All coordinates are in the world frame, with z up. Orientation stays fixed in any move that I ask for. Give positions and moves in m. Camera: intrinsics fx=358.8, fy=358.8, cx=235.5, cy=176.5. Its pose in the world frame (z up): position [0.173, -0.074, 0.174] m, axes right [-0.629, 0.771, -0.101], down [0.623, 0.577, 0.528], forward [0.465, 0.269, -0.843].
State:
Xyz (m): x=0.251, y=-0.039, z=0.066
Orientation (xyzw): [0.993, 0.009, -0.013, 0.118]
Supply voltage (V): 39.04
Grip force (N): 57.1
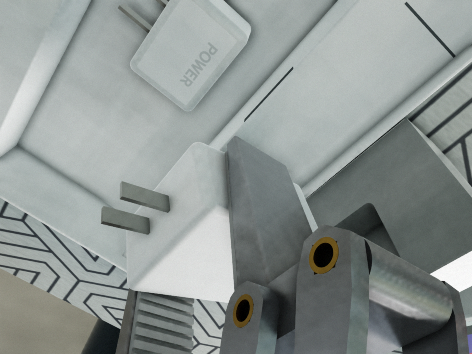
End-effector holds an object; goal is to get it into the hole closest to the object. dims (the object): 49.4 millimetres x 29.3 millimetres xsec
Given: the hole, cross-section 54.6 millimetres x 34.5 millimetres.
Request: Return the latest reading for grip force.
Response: 57.1 N
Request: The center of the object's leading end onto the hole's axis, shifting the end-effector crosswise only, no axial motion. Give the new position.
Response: x=0.246, y=-0.040, z=0.063
